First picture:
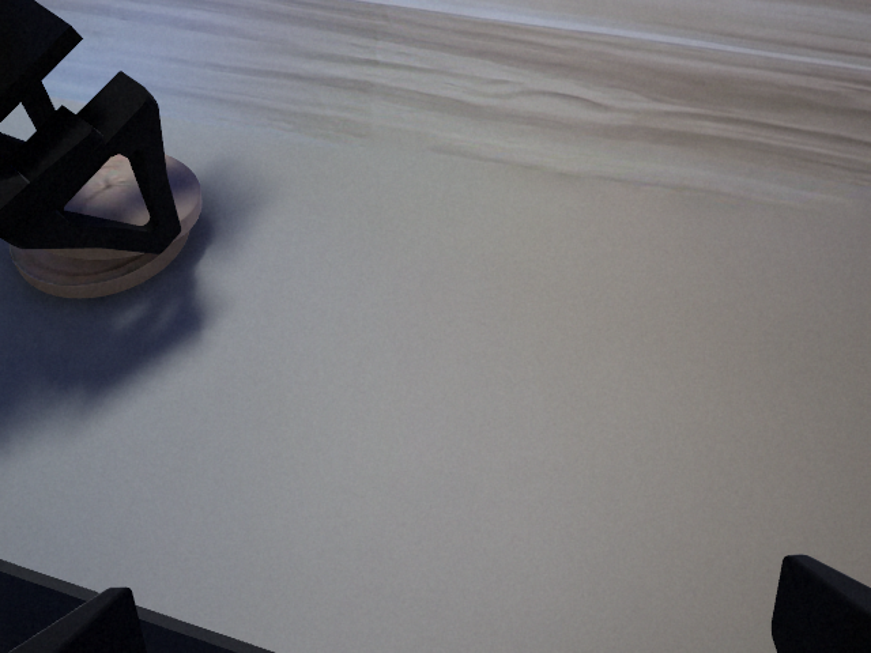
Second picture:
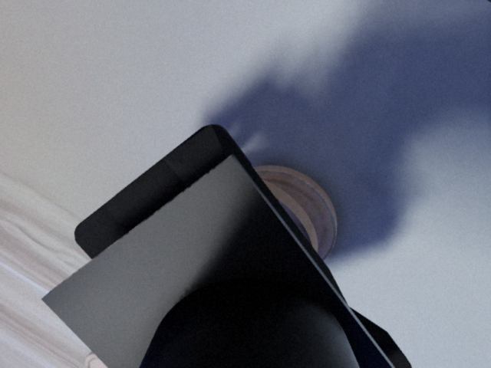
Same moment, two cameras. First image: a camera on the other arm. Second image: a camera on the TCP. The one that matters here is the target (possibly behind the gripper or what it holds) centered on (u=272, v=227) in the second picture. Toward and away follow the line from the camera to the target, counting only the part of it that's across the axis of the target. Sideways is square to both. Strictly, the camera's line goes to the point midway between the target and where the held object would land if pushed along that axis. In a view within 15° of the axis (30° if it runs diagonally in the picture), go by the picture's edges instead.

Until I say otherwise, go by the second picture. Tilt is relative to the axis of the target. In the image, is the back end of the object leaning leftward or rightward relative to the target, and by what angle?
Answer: Leftward, 7°

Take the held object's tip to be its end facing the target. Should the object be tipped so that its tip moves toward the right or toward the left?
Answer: Its tip should move toward the left.

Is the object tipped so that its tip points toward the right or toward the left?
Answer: Its tip points toward the right.

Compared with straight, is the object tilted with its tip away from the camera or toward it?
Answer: It's tilted with its tip toward the camera.

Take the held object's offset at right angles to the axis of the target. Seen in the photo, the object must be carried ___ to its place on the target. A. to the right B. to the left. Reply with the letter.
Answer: A

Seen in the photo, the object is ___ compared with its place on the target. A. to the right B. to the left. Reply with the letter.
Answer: B
